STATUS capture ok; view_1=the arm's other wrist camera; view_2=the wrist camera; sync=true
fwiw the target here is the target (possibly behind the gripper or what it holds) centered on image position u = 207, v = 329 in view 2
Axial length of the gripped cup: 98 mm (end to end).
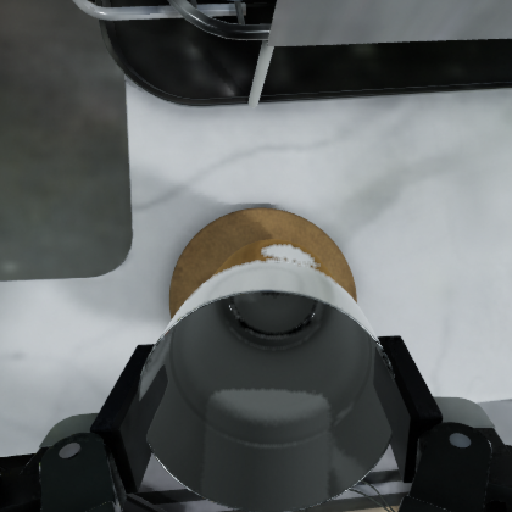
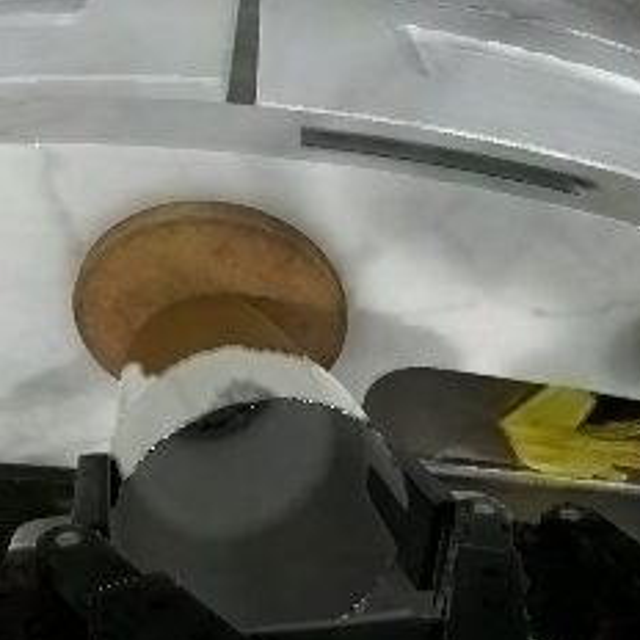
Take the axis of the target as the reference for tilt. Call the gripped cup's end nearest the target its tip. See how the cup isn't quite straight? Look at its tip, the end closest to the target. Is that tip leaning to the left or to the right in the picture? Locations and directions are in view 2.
Left
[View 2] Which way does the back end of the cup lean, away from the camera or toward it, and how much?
Toward the camera, 28 degrees.
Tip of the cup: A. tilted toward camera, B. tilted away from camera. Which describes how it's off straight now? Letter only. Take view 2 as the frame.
B
